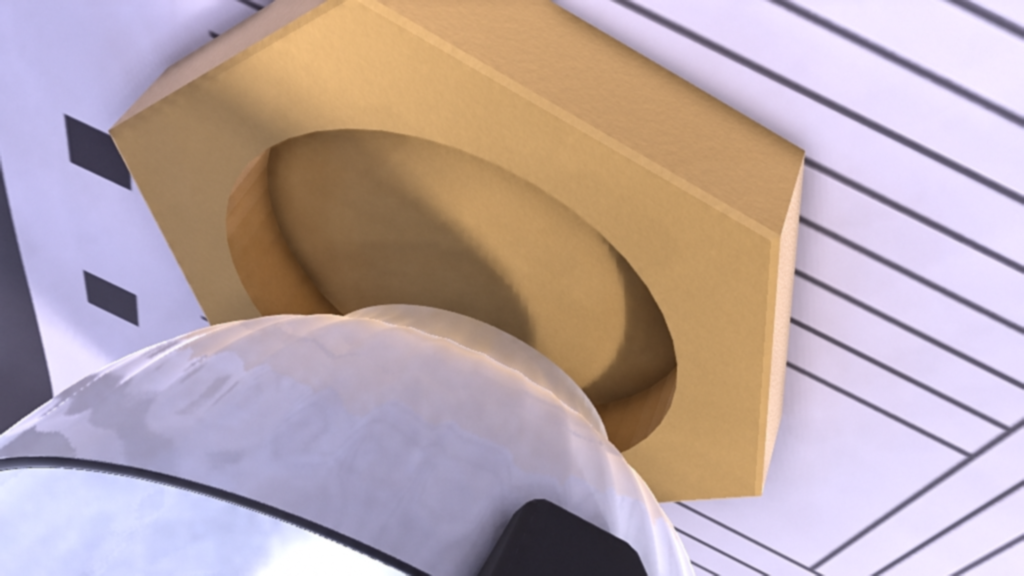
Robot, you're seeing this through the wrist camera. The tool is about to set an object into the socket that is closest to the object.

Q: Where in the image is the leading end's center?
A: [458, 416]
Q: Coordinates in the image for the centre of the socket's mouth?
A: [441, 320]
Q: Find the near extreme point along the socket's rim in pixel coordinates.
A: [510, 171]
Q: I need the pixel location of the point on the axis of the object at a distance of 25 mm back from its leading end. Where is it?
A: [400, 538]
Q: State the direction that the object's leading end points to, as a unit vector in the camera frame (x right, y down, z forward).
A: [0.33, -0.69, 0.65]
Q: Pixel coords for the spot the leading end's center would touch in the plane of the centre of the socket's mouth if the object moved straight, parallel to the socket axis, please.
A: [482, 366]
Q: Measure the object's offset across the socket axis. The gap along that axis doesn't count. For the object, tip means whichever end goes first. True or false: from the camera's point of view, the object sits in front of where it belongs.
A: False
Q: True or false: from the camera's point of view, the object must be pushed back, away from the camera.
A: False
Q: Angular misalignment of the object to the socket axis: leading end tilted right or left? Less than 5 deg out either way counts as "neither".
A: neither
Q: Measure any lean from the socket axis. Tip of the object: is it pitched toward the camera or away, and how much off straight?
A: Away, 3°
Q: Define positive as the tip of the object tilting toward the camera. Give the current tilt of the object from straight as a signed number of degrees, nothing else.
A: -3
